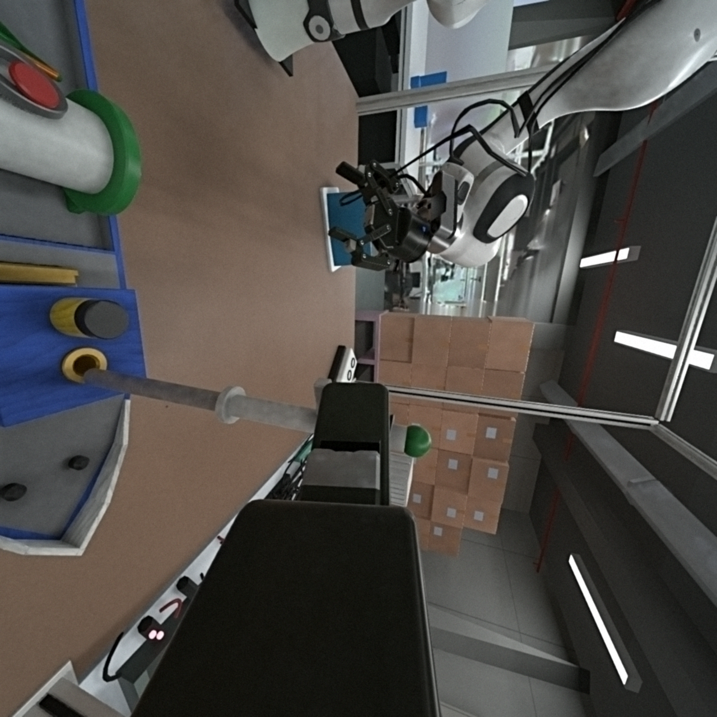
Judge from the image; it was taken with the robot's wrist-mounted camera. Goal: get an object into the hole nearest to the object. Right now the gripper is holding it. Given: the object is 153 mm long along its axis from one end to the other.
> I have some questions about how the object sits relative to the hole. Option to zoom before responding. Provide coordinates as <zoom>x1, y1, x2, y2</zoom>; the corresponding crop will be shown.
<zoom>50, 330, 150, 430</zoom>
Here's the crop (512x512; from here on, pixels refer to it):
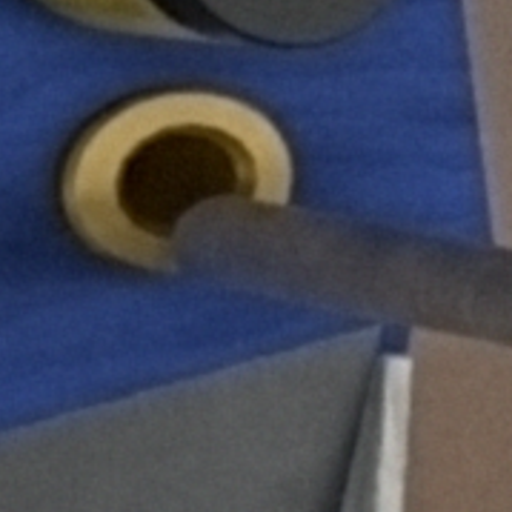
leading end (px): (206, 236)
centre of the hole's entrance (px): (188, 182)
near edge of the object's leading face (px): (160, 229)
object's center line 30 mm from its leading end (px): (477, 290)
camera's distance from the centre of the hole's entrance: 18.0 cm
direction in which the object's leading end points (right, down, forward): [-0.97, -0.14, 0.21]
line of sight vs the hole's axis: 30.1 deg
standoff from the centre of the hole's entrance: 2.3 mm
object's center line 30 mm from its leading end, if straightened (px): (451, 276)
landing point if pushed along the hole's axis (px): (189, 233)
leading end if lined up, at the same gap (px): (206, 184)
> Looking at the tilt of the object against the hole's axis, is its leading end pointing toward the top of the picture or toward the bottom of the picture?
up
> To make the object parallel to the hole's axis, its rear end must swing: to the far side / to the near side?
near side
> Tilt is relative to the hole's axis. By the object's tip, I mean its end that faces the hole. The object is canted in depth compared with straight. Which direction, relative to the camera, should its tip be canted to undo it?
Away from the camera
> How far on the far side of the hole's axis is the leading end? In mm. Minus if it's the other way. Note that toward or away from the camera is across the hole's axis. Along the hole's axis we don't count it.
1.3
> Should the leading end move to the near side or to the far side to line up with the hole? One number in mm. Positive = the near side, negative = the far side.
1.3
